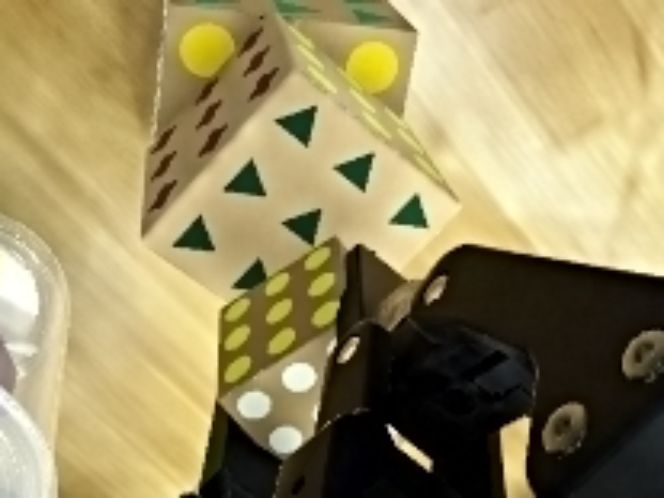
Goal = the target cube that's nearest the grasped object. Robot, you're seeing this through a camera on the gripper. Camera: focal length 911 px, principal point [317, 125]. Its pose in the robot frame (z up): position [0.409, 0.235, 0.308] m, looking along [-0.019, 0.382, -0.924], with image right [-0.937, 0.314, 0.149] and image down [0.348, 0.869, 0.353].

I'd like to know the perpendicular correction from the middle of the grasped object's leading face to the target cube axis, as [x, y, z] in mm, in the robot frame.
[-4.1, -10.4, 0.0]

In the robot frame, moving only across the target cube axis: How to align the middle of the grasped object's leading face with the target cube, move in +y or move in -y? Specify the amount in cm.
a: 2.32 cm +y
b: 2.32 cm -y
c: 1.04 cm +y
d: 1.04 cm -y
d

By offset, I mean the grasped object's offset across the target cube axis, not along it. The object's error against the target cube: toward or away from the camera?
Away

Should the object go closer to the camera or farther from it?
Closer

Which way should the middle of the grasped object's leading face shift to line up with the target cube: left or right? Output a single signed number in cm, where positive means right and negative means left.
0.32

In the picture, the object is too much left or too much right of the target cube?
Too much left

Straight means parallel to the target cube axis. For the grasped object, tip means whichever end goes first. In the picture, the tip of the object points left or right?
right

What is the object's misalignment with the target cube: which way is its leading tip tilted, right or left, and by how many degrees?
Right, 4 degrees

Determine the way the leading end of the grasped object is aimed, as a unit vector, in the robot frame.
[-0.07, 0.01, -1.00]

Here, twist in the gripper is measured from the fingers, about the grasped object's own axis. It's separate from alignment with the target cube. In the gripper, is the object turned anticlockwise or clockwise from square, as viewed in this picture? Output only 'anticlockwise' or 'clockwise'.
clockwise

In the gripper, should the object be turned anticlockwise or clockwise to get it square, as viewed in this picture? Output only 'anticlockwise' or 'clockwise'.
anticlockwise

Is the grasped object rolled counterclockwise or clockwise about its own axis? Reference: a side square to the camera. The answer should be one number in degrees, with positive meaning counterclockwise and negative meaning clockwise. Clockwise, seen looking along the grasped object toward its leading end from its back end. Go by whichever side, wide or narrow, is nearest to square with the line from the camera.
27

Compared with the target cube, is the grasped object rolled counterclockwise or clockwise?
Clockwise

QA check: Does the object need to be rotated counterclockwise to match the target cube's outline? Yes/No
Yes
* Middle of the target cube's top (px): [305, 225]
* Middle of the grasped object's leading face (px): [316, 320]
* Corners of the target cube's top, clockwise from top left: [296, 67], [465, 208], [312, 364], [137, 243]
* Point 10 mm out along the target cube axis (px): [311, 246]
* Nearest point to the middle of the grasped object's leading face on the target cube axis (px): [319, 273]
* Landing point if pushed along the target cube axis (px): [302, 268]
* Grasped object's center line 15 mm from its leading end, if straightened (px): [327, 362]
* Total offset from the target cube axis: 1.12 cm
